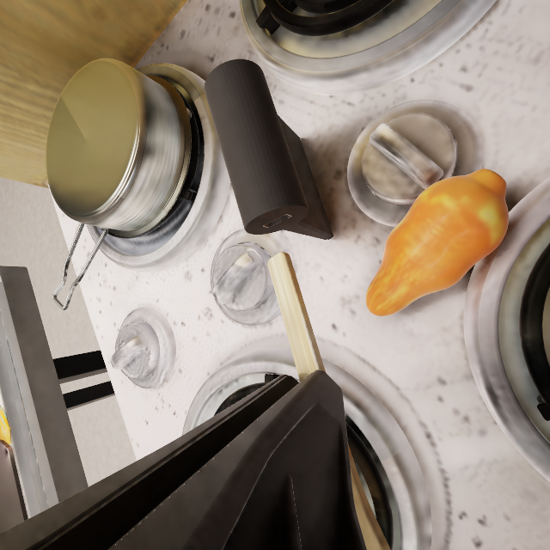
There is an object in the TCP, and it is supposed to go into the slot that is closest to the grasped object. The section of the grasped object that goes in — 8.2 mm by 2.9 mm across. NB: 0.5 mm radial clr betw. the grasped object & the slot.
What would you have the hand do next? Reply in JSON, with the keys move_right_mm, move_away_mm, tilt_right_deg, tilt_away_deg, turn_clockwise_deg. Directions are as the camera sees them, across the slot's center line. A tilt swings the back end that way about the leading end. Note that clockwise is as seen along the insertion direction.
{"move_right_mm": 3.6, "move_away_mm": 0.0, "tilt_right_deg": 0, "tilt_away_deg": 12, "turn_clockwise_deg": 10}
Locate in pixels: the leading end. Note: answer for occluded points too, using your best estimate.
(277, 256)
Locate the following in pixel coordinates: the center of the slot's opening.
(277, 221)
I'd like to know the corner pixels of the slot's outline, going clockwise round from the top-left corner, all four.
(263, 225), (285, 214), (291, 216), (268, 227)
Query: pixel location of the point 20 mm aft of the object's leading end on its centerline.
(293, 312)
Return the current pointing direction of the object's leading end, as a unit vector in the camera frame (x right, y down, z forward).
[-0.25, -0.89, 0.38]
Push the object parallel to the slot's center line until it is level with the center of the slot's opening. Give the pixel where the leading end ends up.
(267, 224)
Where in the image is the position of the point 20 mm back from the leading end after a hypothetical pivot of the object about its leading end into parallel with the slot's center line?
(294, 313)
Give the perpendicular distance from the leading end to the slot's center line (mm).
3.6
